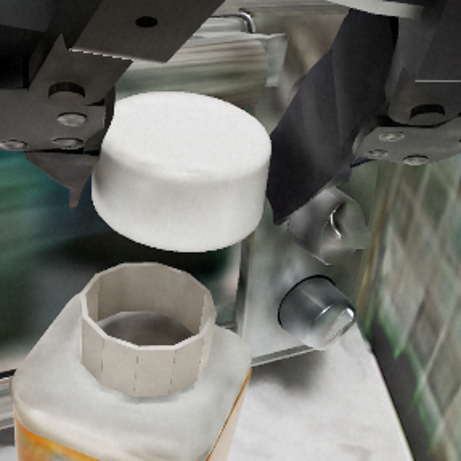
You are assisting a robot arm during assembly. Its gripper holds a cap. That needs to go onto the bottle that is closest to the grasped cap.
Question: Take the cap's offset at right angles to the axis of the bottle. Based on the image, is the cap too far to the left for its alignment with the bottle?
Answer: No
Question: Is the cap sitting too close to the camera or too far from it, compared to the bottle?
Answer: Too far
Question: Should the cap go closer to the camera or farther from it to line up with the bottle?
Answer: Closer
